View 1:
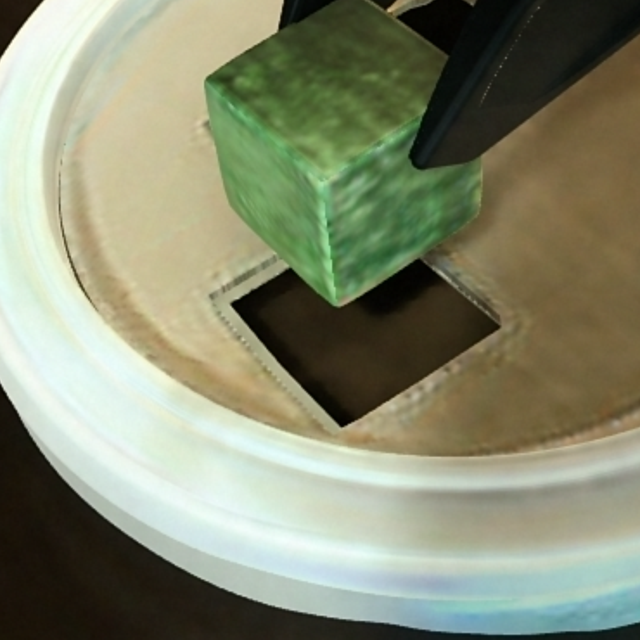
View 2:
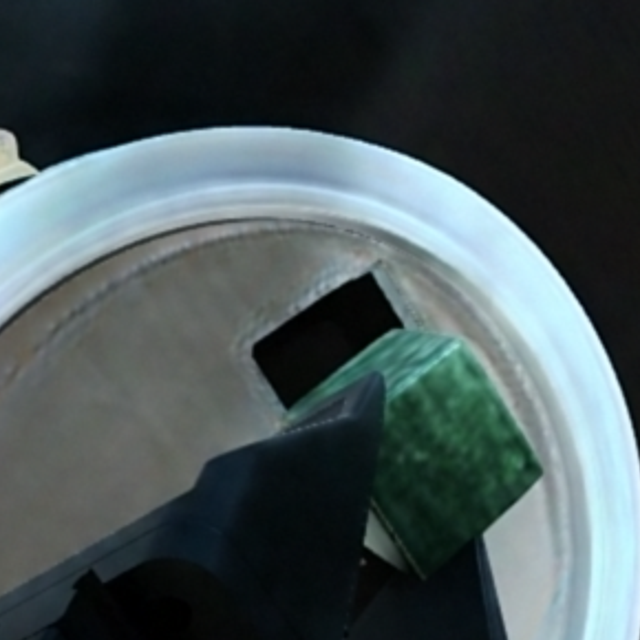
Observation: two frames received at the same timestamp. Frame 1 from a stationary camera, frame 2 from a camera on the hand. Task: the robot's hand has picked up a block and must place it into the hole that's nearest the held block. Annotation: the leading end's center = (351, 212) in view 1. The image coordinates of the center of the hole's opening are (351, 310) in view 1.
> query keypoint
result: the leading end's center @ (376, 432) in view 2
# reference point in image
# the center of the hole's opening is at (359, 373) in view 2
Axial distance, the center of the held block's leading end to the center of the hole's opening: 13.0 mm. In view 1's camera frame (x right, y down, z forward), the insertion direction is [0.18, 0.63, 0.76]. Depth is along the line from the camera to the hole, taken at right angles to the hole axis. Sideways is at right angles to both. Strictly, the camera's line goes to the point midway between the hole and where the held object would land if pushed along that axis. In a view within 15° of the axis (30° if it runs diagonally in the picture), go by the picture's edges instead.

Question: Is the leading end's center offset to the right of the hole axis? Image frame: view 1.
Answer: Yes

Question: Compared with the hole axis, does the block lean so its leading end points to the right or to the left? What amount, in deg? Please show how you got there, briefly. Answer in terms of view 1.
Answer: Leading end at (351, 212)
20 mm back along its center line: (342, 123)
If it were straight, that would be at (341, 121)
The difference has a component of 1.5 px to the right
At about 6.76 px/mm, that's 1.5 / 6.76 = 0.2 mm
Its rear end leans asin(0.2 / 20) = 1° that way, so its leading end points to the left
Answer: Left, 1 deg

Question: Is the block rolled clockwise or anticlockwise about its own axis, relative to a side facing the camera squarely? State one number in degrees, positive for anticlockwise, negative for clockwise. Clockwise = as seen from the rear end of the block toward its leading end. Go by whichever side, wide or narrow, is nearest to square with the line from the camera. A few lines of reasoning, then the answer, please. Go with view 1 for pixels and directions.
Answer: Across its leading end, its midline runs from (278, 259) to (422, 166)
Square to the camera, that would run from (260, 221) to (444, 202)
So it's rolled about 34° anticlockwise
Answer: 34

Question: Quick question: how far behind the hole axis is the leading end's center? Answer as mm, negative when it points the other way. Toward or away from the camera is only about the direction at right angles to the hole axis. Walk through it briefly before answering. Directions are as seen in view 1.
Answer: View 1: leading end at (351, 212), hole at (351, 310)
View 2: leading end at (376, 432), hole at (359, 373)
Let g be the gap along the axis, d the offset away from view 1's camera, and s the offset to the right in view 1
s ≈ 2.0 mm
In view 1 it looks 15.7 mm out along the axis: 0.62 g + 0.78 d - 0.01 s = 15.7
In view 2 it looks 9.9 mm across the axis (down is positive): 0.95 d + 0.31 s = 9.9
Solving: g = 13.1 mm, d = 9.8 mm
Answer: 9.8

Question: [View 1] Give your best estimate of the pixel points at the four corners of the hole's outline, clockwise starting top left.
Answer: (203, 298), (365, 197), (509, 322), (334, 440)

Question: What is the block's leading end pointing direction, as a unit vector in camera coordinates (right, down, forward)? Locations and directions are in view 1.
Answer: [0.17, 0.61, 0.77]

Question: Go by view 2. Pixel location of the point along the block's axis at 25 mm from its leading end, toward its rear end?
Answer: (433, 454)

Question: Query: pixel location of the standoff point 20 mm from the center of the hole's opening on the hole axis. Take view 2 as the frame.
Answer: (400, 385)

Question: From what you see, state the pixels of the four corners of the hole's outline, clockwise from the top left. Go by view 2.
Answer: (246, 348), (379, 254), (462, 396), (338, 496)

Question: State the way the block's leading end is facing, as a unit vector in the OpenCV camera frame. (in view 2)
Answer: [-0.38, 0.09, 0.92]

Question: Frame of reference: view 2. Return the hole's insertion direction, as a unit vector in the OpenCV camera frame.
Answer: [-0.39, 0.07, 0.92]

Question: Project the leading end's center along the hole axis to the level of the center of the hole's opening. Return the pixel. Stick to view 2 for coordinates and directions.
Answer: (351, 421)

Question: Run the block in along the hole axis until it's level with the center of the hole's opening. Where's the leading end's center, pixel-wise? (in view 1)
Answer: (357, 264)
